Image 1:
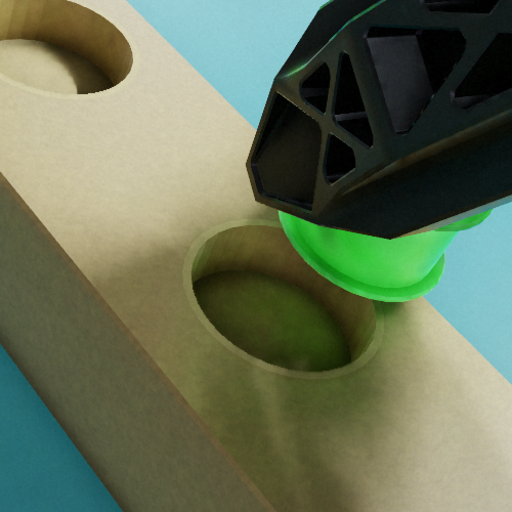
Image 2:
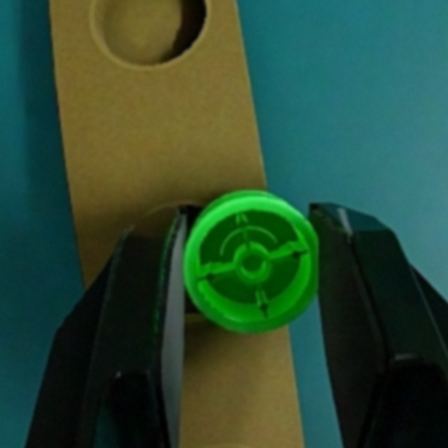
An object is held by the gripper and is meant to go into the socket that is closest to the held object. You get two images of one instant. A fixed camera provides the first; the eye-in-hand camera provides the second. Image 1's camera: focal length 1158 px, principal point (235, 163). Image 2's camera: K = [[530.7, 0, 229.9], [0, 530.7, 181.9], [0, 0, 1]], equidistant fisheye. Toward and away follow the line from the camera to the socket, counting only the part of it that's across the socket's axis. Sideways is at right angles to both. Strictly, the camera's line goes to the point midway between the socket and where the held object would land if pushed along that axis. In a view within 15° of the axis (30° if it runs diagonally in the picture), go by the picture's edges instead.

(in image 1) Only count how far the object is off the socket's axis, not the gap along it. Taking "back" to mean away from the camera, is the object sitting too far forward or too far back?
too far back
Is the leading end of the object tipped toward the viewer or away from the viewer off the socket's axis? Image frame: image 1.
away
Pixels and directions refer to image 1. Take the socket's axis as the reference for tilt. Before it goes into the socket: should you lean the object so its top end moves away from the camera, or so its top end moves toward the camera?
away
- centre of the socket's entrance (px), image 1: (285, 294)
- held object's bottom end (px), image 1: (361, 230)
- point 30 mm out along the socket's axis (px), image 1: (364, 131)
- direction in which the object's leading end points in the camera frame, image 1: [-0.36, 0.69, 0.64]
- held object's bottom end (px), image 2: (249, 251)
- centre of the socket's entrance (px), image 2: (186, 264)
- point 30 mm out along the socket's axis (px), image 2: (171, 287)
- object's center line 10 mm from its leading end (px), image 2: (251, 260)
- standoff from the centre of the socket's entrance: 6 mm
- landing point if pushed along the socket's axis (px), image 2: (248, 248)
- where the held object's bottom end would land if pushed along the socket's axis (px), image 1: (347, 257)
